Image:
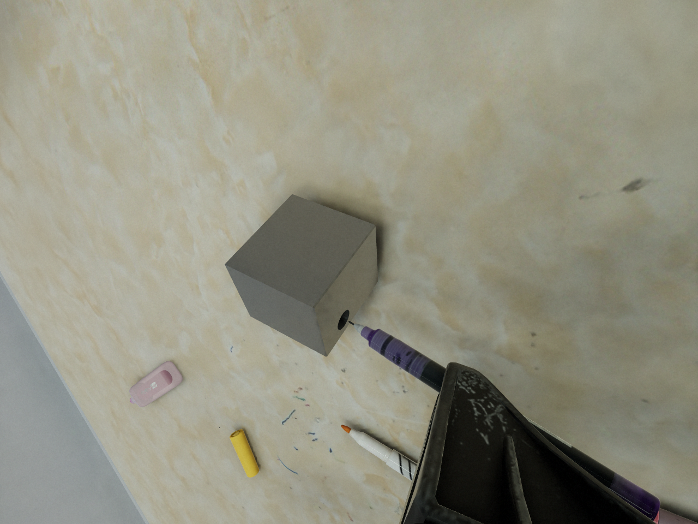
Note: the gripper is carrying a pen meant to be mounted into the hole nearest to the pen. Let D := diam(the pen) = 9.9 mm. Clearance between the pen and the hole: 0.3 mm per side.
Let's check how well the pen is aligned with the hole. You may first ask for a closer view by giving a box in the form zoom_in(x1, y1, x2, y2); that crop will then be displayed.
zoom_in(290, 250, 420, 380)
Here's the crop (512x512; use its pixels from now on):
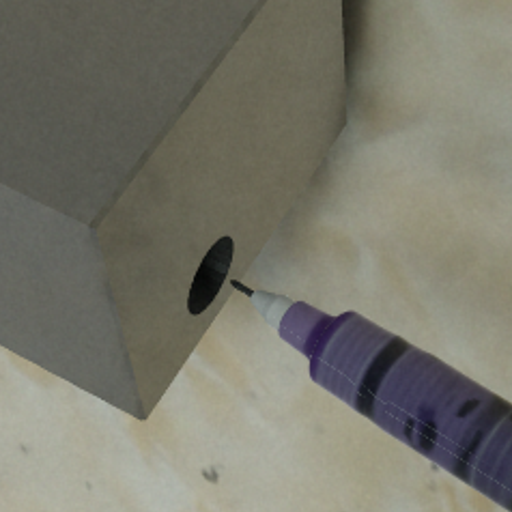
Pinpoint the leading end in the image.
(230, 281)
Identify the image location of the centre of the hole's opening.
(211, 275)
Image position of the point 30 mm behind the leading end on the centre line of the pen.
(445, 415)
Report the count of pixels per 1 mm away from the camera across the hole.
2.8
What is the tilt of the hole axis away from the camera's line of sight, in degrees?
70°
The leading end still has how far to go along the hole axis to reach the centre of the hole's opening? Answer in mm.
6 mm
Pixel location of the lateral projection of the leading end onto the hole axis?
(249, 294)
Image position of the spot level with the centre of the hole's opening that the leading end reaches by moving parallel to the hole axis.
(190, 261)
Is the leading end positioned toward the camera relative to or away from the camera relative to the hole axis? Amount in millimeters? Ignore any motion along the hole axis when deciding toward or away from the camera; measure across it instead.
Toward, 8 mm
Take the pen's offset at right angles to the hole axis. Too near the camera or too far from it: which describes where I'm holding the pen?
Too near the camera.
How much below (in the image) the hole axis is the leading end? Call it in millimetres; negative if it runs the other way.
0
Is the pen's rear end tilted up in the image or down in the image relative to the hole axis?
Down
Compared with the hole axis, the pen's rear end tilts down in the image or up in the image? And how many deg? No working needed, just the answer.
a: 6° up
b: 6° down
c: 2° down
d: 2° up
b
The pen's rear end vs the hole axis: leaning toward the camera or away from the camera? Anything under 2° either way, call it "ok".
Toward
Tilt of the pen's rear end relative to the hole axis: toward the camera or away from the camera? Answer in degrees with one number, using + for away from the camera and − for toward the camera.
-6
